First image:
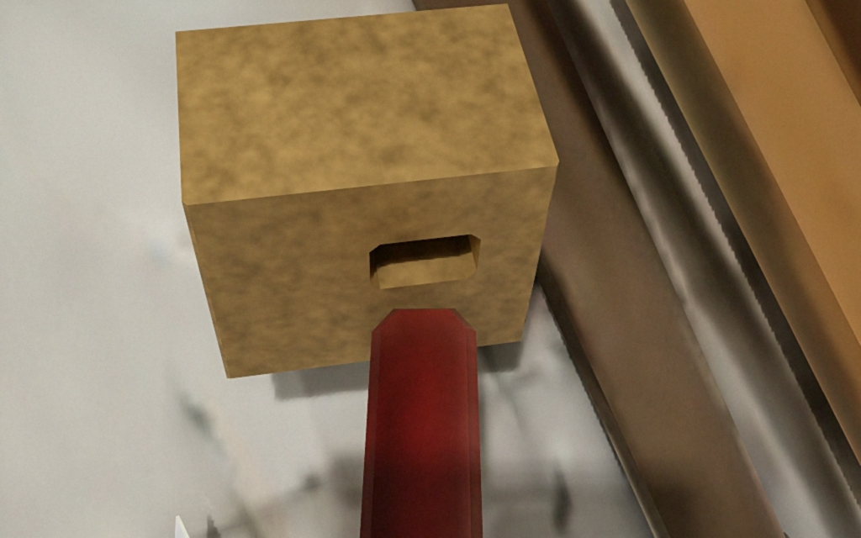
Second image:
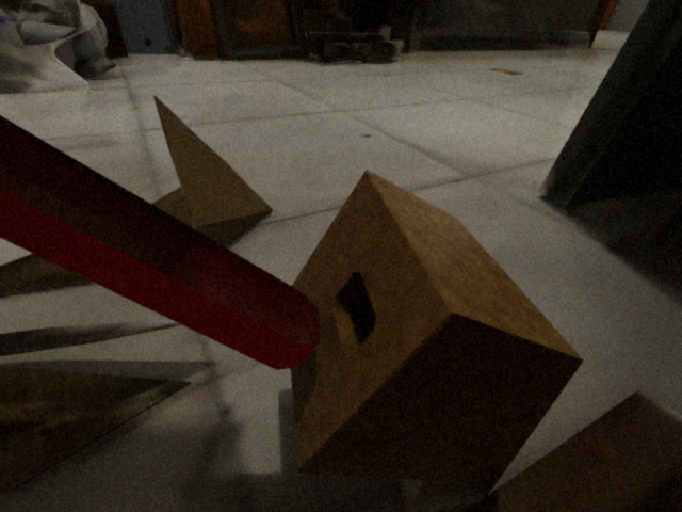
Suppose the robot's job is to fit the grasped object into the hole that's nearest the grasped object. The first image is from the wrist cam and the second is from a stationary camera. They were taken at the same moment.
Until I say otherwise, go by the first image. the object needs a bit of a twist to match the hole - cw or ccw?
cw
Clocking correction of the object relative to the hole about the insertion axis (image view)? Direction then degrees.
CW 2 deg
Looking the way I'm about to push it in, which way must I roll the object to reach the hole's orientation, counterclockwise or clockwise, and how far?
Clockwise, 2°.
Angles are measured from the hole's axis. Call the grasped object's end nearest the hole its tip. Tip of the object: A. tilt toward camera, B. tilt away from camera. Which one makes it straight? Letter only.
A
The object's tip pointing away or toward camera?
away
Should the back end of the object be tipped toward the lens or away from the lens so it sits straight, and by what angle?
Away from the lens, 9°
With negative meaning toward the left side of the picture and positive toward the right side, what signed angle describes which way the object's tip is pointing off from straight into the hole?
+10°
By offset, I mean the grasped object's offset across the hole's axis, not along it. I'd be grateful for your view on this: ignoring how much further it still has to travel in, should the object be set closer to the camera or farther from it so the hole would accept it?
closer
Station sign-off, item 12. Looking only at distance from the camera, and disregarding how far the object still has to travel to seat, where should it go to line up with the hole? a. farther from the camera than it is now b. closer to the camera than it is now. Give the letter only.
b
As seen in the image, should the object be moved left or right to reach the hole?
Right
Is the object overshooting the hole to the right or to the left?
left
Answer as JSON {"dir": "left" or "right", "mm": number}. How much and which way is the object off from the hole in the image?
{"dir": "left", "mm": 2.4}
